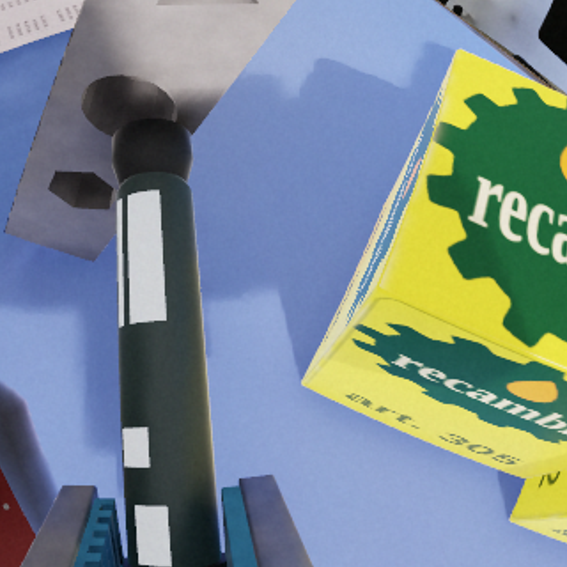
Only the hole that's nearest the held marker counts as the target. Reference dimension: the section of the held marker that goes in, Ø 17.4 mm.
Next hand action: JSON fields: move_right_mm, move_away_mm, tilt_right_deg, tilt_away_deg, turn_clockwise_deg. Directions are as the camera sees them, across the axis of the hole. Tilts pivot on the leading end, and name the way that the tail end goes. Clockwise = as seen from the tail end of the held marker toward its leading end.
{"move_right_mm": -6.0, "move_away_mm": -4.5, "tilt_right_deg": -11, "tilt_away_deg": -4, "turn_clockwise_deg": 0}
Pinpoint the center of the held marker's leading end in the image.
(151, 133)
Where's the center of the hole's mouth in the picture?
(128, 110)
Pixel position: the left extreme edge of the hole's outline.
(80, 100)
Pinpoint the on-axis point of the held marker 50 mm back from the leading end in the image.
(162, 363)
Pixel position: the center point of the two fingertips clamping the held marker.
(172, 538)
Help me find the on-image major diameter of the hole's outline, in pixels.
97 px
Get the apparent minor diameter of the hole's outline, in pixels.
64 px
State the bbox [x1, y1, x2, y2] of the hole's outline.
[81, 75, 176, 141]
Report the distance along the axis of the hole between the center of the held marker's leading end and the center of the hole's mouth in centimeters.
0.13 cm
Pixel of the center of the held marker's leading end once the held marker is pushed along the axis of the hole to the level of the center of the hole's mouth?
(152, 129)
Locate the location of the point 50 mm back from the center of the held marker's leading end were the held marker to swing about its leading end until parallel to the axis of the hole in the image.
(111, 355)
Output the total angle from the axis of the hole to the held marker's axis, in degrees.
12 degrees
